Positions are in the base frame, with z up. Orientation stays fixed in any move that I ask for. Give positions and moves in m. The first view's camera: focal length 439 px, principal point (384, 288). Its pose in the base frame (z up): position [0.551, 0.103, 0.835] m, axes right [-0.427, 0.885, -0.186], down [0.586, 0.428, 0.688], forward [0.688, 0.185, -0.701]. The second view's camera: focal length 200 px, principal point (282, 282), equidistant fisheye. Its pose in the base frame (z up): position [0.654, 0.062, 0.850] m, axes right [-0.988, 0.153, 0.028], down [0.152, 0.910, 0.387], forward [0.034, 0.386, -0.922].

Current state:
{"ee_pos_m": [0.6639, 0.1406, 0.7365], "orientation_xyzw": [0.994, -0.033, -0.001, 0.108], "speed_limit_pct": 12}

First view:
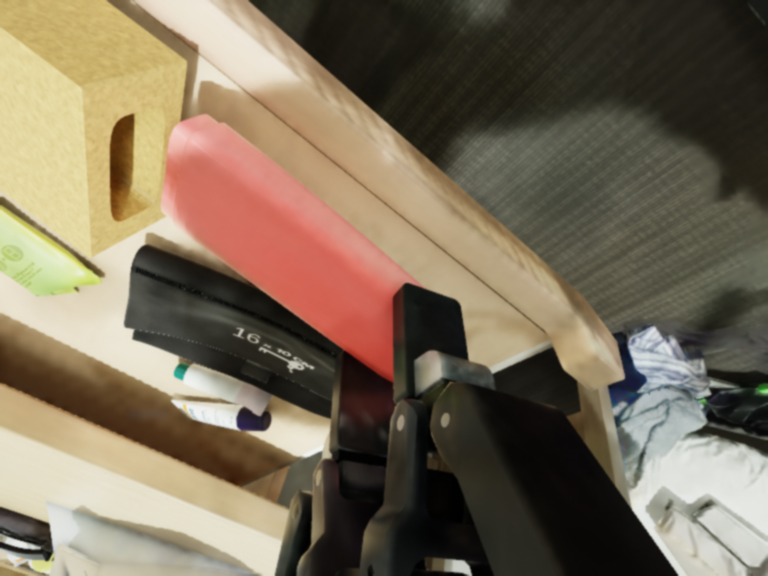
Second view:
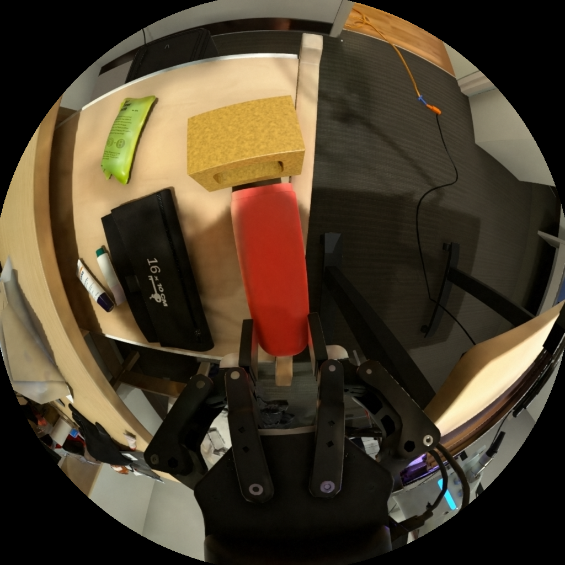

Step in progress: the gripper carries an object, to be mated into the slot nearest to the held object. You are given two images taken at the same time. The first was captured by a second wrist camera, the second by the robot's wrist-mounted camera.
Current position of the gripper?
[0.6639, 0.1406, 0.7365]

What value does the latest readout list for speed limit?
12%
